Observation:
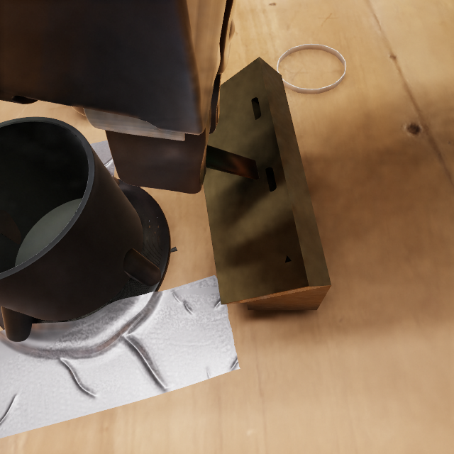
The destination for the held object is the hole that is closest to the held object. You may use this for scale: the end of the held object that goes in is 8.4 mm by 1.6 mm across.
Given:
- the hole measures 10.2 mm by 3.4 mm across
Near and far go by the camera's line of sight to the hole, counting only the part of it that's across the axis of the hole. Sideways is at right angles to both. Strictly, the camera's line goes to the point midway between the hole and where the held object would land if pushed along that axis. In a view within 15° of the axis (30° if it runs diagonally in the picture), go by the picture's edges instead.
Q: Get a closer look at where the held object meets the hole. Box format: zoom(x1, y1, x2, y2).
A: zoom(170, 110, 290, 230)
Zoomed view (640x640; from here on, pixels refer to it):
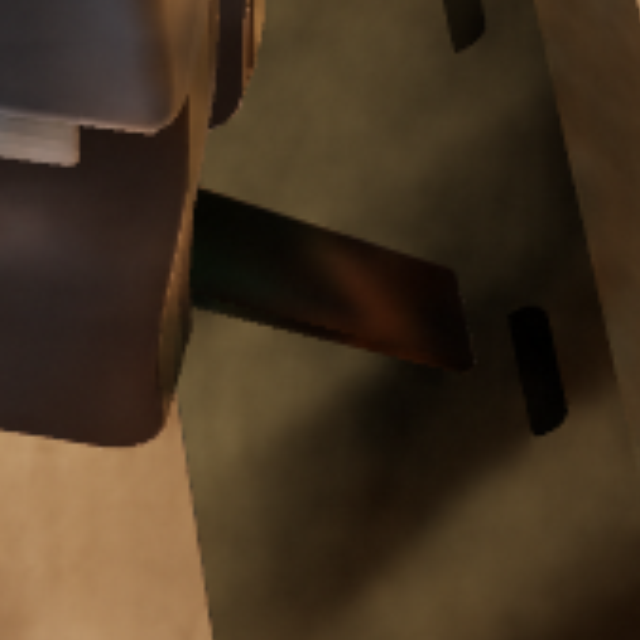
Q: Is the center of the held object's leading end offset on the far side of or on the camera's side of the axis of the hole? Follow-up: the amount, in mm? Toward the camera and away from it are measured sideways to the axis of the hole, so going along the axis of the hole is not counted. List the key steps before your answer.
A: Leading end at (463, 320), hole at (538, 368)
Gap along the axis ≈ 7.8 mm
Pushed straight in, it lands at (524, 345)
Its miss has a component of 21.1 px away from the camera
Scale that way ≈ 10.86 px/mm
Offset = 21.1 / 10.86 = 1.9 mm
Final answer: far side, 1.9 mm
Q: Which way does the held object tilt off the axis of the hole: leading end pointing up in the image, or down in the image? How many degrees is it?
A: up, 4°
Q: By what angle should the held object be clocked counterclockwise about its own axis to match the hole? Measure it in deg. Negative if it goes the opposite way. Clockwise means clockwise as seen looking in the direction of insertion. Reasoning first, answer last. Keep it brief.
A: Across its leading end, its midline runs from (452, 270) to (475, 372)
Matched to the hole, that would run from (453, 269) to (474, 372)
So it's rolled about 1° counterclockwise
Final answer: -1
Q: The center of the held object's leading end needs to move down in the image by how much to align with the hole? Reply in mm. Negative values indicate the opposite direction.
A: +1.2
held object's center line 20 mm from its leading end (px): (255, 261)
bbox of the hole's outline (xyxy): [509, 305, 567, 436]
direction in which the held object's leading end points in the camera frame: [0.72, 0.07, 0.69]
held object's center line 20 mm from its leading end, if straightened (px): (279, 247)
